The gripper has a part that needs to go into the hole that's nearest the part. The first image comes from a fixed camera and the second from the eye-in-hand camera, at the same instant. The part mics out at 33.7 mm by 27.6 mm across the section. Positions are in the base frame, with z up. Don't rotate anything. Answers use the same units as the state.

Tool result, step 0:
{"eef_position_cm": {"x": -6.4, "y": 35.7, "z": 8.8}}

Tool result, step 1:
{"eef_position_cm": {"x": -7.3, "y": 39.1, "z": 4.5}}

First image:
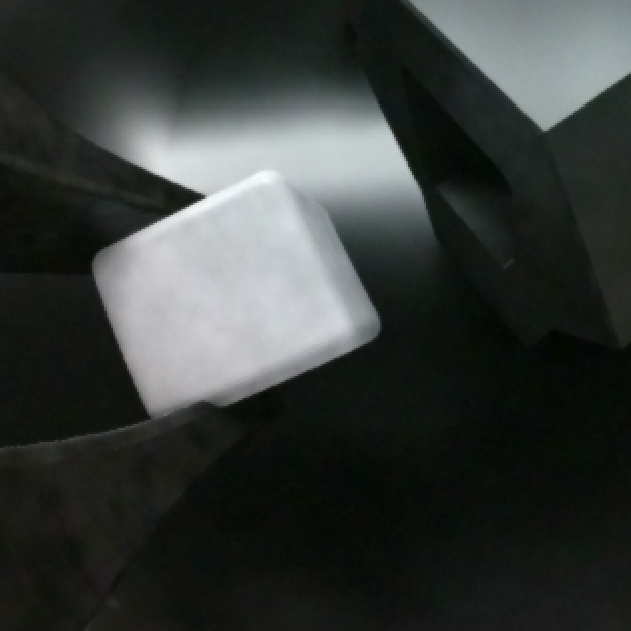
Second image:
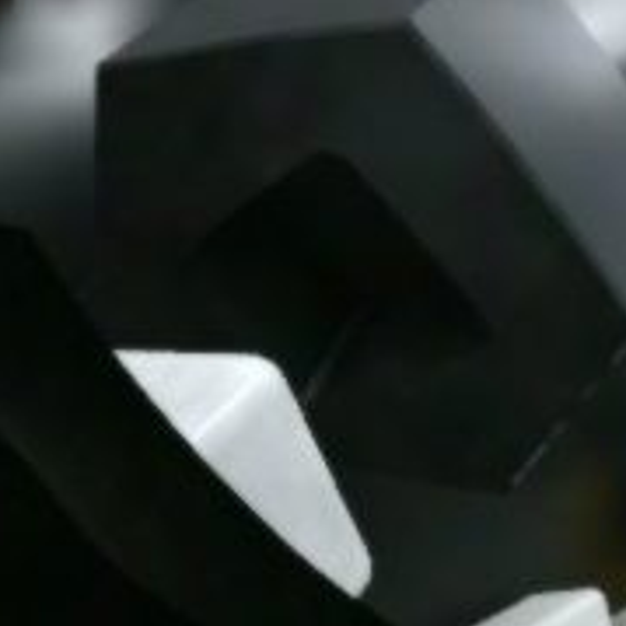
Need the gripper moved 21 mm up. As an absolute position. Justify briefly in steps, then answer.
Now at {"x": -7.3, "y": 39.1, "z": 4.5}
Move by {"x": 0.0, "y": 0.0, "z": 2.1}
x: -7.3 + 0.0 = -7.3
y: 39.1 + 0.0 = 39.1
z: 4.5 + 2.1 = 6.6
=> {"x": -7.3, "y": 39.1, "z": 6.6}
